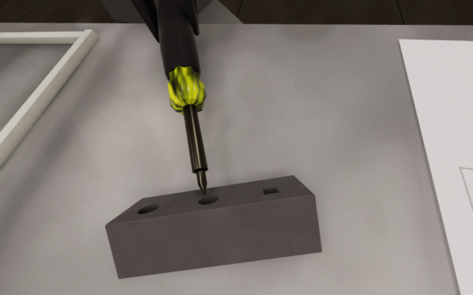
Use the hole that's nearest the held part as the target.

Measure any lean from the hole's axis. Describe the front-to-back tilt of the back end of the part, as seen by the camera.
Leaning away from the camera

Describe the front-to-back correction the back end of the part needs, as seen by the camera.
Leaning toward the camera

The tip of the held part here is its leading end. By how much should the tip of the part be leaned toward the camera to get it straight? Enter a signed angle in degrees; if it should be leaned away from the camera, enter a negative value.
-30°

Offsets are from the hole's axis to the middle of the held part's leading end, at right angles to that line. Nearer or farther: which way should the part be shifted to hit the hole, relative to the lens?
Nearer

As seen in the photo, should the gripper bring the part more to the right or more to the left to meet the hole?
It should bring it more to the right.

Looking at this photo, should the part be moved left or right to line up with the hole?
It should be moved right.
